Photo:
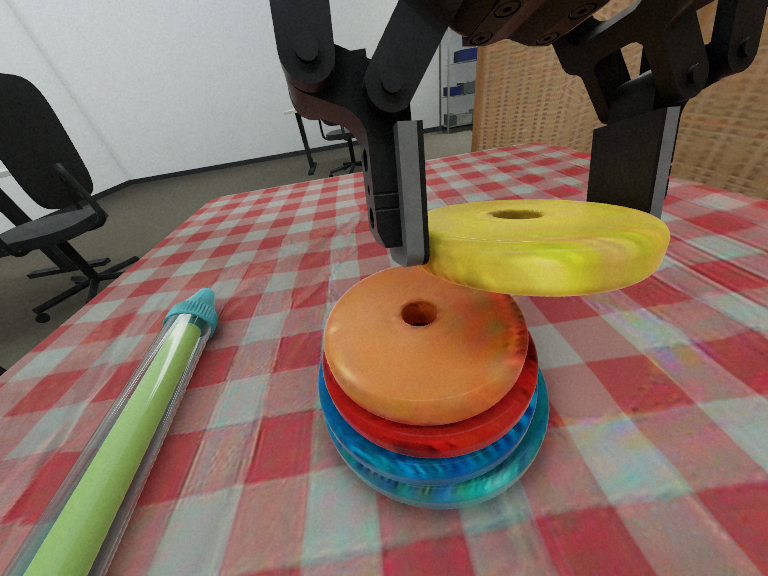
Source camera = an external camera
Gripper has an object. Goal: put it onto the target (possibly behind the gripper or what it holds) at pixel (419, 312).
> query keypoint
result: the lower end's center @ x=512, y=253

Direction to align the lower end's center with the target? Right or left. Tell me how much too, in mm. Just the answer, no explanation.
34.8 mm left

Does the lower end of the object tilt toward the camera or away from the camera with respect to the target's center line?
Toward

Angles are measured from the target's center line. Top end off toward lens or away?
away
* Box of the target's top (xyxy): [325, 261, 525, 400]
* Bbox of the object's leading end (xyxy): [411, 229, 650, 300]
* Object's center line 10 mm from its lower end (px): x=515, y=226
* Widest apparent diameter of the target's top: 200 px
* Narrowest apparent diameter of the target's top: 139 px
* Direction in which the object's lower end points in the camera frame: [0.08, 0.90, 0.42]

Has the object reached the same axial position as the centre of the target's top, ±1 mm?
No
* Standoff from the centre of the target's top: 25.5 mm
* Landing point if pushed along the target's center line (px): x=503, y=304
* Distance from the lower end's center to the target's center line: 35.9 mm
